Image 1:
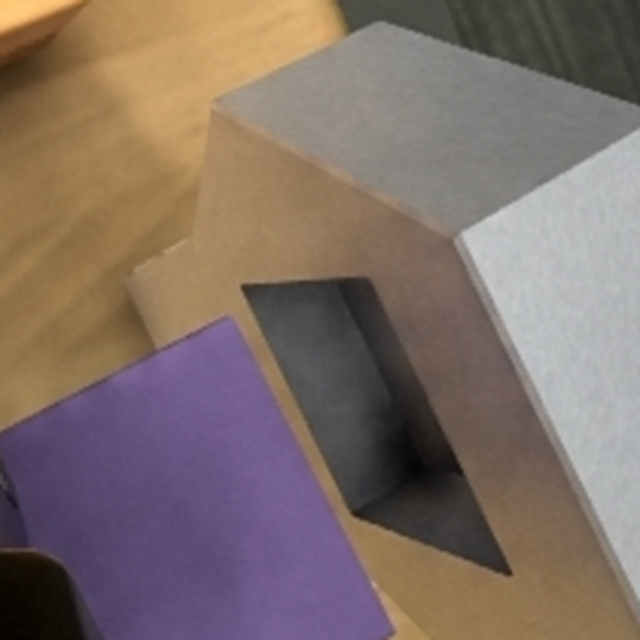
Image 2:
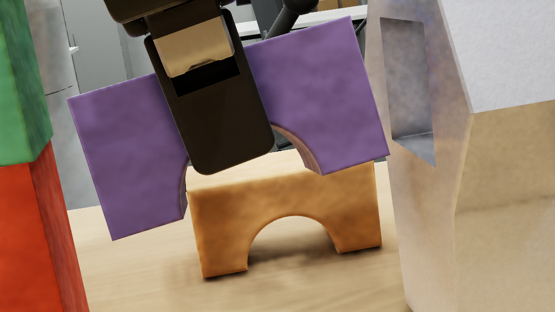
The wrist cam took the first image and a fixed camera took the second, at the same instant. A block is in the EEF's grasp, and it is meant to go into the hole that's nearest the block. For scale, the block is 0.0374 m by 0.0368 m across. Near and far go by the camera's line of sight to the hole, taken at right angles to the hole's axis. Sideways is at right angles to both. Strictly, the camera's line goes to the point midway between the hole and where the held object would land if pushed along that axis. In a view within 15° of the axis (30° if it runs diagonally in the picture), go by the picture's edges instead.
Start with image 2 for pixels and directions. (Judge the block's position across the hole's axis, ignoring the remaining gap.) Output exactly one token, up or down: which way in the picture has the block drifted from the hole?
up
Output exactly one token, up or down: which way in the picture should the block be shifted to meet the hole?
down
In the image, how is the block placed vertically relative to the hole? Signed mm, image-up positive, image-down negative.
+2.0 mm
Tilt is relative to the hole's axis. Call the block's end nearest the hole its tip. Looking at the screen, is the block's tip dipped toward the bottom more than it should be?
No
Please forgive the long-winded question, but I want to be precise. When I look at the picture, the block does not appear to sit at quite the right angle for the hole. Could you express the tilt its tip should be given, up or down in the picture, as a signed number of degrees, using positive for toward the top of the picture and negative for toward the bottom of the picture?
-7°
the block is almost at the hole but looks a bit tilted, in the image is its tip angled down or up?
its tip is angled up.
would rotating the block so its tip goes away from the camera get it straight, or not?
yes
